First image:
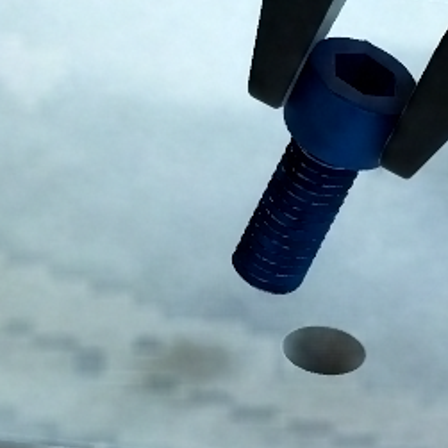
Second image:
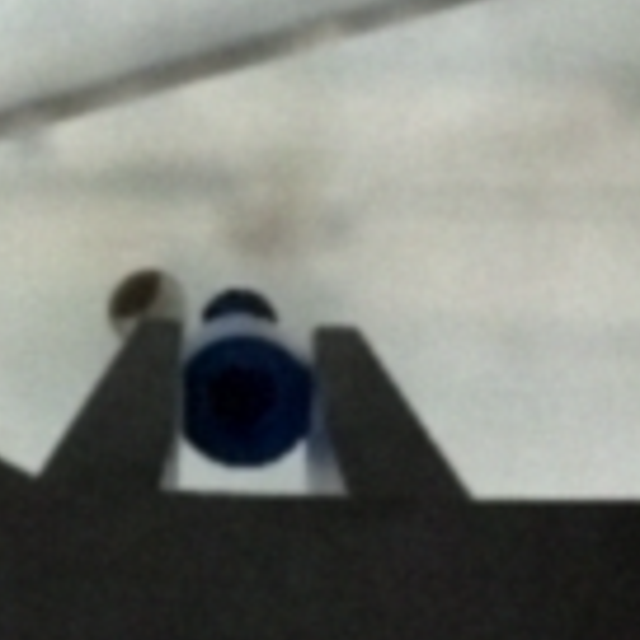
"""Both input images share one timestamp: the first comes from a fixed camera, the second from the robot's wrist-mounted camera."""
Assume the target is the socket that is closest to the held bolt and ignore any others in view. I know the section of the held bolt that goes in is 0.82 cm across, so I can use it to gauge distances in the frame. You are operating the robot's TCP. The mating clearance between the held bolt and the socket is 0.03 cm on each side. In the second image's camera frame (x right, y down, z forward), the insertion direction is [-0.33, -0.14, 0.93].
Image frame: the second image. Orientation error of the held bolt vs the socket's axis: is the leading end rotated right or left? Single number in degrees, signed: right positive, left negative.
+16
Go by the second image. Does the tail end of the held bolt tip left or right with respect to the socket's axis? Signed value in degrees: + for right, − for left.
-16
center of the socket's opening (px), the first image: (323, 349)
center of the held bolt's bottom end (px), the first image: (265, 272)
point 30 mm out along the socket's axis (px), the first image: (360, 117)
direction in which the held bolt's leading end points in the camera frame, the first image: [-0.36, 0.74, 0.57]
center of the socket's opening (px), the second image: (150, 309)
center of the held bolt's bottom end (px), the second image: (238, 325)
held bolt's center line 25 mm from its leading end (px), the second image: (240, 390)
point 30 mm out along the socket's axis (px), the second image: (225, 387)
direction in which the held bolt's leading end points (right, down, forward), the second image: [-0.06, -0.13, 0.99]
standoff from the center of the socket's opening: 8 mm
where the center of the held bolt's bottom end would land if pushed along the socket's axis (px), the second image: (218, 307)
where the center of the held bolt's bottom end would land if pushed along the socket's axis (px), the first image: (257, 330)
